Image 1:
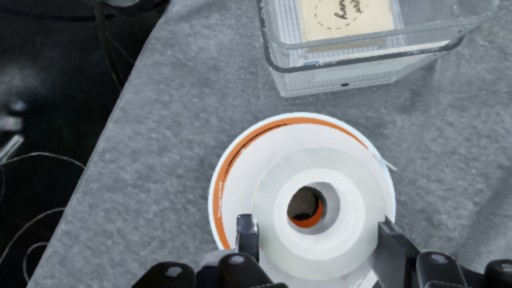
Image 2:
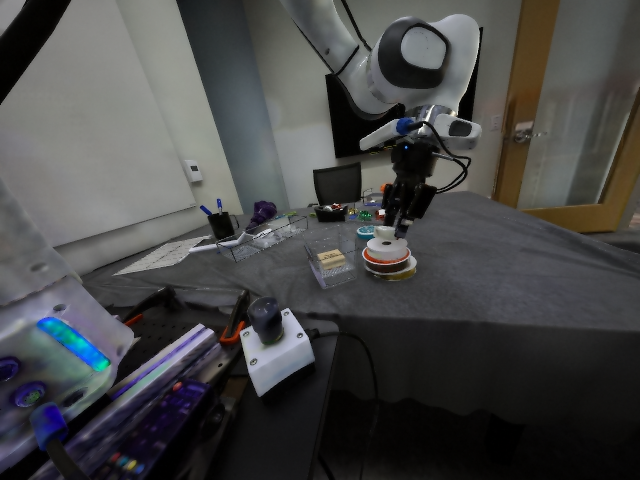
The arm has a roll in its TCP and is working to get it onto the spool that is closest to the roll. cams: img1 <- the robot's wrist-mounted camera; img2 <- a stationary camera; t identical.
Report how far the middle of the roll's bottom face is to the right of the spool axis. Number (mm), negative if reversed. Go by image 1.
0

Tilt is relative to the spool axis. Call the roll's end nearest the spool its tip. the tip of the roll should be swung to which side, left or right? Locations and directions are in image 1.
right

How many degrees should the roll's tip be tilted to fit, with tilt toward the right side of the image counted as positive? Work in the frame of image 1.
4°

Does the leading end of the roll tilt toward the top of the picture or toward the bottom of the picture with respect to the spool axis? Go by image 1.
Up

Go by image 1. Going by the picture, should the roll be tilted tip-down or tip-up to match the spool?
tip-down
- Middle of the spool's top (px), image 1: [306, 206]
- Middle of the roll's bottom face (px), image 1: [310, 206]
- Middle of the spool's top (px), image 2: [386, 243]
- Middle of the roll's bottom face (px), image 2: [386, 236]
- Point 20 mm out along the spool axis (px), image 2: [386, 234]
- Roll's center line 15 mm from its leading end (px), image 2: [387, 230]
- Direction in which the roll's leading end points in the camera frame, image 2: [-0.04, 0.96, 0.28]
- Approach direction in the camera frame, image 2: [0.16, 0.92, 0.36]
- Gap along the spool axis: 14 mm
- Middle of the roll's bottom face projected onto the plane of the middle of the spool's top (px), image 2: [386, 242]
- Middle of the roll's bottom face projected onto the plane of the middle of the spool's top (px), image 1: [307, 207]
